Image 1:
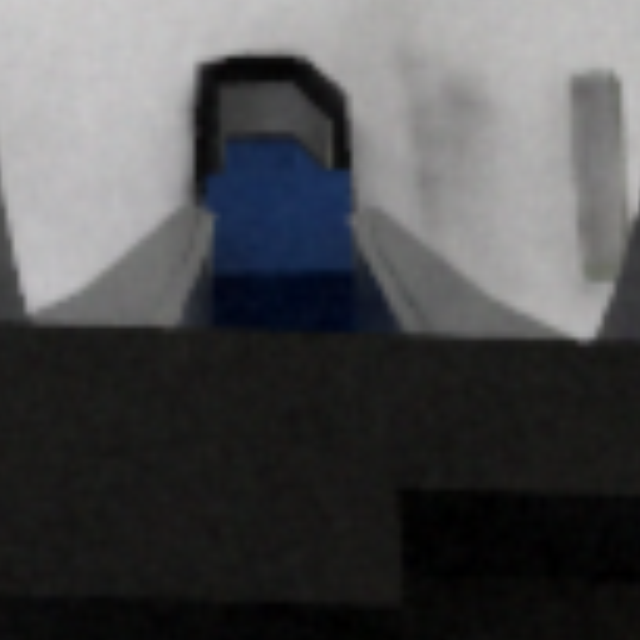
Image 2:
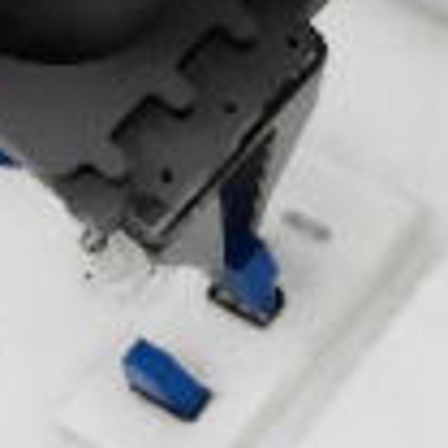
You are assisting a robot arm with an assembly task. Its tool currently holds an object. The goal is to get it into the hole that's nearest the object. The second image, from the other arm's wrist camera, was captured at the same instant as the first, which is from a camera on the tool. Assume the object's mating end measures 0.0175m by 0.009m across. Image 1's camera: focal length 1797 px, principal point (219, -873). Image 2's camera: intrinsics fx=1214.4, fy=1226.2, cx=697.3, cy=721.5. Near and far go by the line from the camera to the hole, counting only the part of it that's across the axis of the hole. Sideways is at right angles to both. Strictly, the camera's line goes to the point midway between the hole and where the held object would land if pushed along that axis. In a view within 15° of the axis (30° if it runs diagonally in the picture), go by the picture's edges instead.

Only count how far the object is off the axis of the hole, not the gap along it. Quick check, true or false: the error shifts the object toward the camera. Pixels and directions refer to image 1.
False

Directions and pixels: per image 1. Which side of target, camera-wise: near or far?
Far.

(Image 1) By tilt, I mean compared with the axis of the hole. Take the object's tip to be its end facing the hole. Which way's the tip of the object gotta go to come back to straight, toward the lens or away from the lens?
Away

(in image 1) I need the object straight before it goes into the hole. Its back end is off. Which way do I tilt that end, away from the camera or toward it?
Toward the camera.
